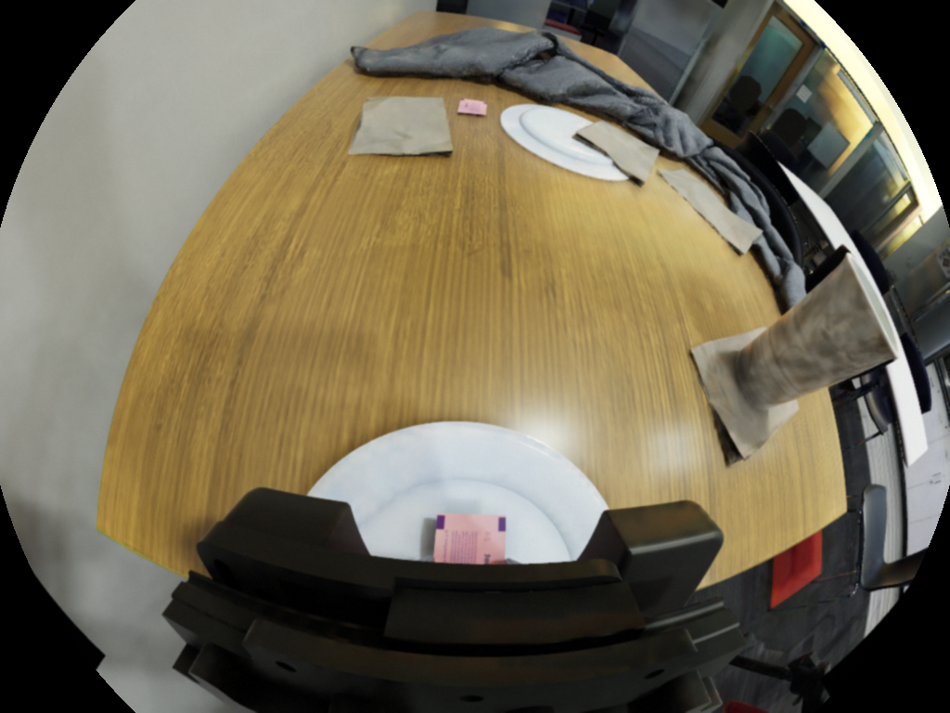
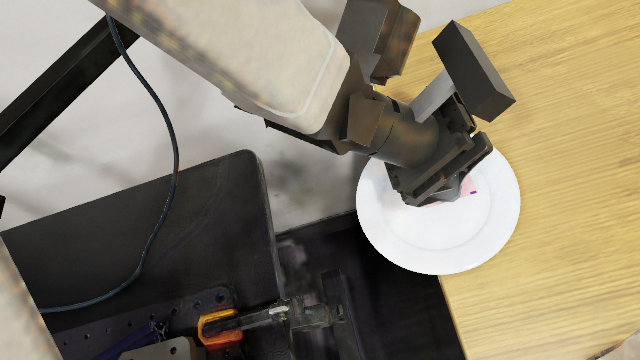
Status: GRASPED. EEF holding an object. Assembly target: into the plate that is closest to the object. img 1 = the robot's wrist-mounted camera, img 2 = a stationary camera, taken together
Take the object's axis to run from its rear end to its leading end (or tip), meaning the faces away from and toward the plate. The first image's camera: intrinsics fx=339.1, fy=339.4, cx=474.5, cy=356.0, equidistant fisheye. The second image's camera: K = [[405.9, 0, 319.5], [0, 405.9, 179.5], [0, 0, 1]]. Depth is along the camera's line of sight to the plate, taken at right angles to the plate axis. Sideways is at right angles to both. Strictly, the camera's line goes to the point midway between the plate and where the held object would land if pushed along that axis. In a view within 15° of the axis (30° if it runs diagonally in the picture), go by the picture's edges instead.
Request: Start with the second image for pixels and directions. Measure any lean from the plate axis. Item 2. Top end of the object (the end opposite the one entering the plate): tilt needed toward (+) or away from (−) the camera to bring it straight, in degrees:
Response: 8°
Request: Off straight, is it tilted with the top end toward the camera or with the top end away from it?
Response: Top away
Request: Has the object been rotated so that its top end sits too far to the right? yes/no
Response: no
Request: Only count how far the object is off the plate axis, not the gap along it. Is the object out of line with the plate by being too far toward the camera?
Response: No
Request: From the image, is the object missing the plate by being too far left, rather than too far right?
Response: No
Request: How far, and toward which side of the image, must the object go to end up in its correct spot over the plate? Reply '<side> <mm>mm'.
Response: left 14mm
